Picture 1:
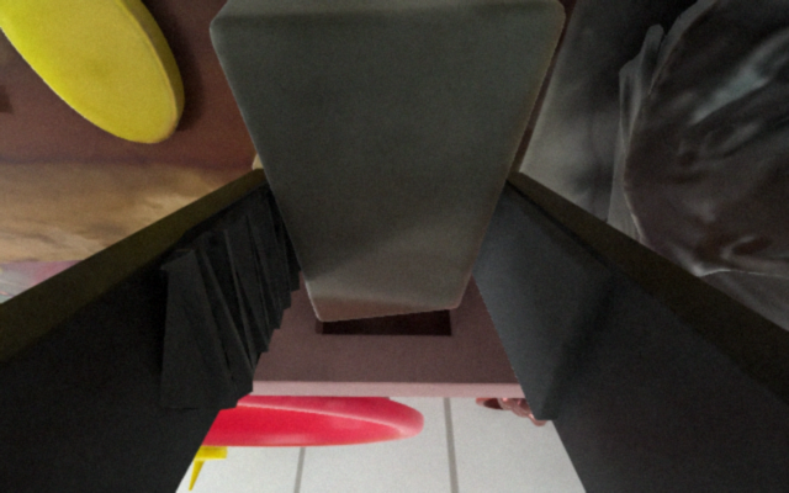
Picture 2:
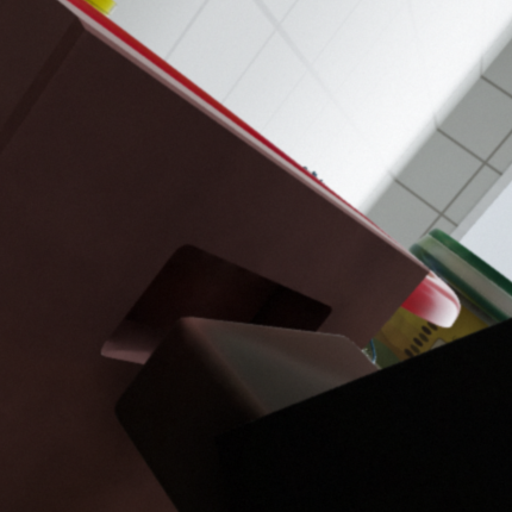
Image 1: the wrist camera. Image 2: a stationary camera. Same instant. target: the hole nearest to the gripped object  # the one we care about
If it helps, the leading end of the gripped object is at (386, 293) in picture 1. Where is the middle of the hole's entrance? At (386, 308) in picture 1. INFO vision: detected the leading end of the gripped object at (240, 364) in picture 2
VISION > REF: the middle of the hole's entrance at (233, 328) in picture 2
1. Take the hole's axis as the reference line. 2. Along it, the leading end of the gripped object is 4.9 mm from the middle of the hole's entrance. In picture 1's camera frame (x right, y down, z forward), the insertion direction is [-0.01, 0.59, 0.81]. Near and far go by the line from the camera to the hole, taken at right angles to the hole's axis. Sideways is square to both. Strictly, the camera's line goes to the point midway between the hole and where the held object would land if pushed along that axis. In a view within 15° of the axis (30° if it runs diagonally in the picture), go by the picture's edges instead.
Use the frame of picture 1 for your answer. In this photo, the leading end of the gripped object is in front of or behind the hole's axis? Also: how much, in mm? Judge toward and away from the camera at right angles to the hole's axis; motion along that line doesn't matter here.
Behind, 3.1 mm
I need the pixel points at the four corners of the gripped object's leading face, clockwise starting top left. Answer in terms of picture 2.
(175, 307), (346, 332), (285, 403), (104, 403)
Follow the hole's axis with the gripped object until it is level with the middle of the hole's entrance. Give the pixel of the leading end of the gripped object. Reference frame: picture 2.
(220, 343)
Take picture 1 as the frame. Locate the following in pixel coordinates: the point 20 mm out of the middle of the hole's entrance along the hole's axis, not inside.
(386, 280)
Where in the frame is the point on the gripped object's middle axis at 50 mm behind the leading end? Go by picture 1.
(386, 179)
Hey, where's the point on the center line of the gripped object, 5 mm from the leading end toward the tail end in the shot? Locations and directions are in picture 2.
(259, 387)
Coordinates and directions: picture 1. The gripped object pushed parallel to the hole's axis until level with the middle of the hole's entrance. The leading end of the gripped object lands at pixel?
(386, 300)
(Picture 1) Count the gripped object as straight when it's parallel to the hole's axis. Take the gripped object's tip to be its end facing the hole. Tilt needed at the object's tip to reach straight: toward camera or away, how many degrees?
Away, 3°
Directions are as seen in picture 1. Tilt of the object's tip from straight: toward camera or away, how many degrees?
Toward, 3°
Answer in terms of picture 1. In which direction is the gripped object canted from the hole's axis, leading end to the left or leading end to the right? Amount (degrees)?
0°
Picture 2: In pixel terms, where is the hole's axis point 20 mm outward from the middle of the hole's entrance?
(318, 418)
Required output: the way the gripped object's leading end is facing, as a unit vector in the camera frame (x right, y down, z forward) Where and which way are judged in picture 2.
[-0.53, -0.64, 0.56]
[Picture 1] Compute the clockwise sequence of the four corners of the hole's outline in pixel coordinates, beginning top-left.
(321, 283), (452, 284), (458, 336), (313, 334)
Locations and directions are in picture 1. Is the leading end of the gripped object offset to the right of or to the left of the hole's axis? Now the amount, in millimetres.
Right, 0.1 mm
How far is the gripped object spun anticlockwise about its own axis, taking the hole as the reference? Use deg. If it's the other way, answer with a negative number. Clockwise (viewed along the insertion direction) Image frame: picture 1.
7
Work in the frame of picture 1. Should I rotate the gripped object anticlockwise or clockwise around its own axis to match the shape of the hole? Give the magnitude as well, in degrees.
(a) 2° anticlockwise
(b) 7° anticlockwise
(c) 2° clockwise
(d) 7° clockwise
d
